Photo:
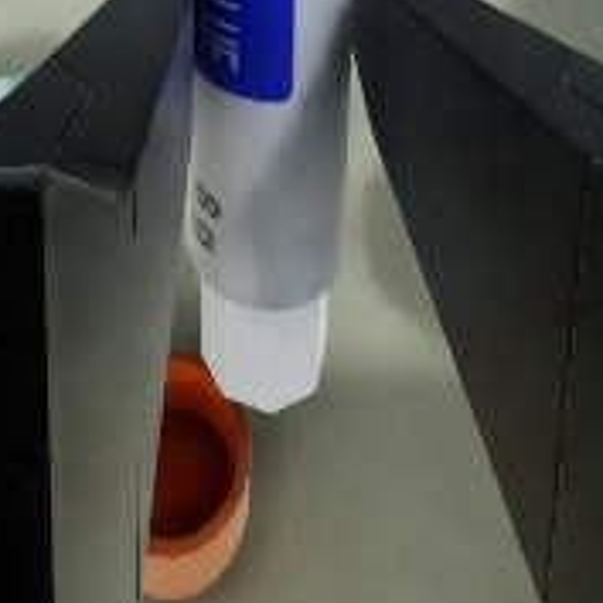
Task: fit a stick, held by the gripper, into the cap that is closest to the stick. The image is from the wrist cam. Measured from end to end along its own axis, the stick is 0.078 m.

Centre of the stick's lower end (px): [263, 349]
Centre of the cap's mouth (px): [170, 443]
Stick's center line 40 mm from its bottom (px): [269, 82]
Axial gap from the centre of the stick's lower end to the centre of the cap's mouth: 8 mm
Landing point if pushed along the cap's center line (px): [261, 374]

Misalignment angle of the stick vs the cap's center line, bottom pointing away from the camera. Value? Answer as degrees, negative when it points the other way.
-22

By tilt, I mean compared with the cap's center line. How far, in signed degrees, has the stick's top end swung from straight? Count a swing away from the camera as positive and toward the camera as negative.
+22°

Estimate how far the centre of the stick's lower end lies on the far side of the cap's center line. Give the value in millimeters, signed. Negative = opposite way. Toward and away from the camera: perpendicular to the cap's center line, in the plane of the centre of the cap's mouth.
+8

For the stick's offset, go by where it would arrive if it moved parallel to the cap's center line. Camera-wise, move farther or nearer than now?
Nearer
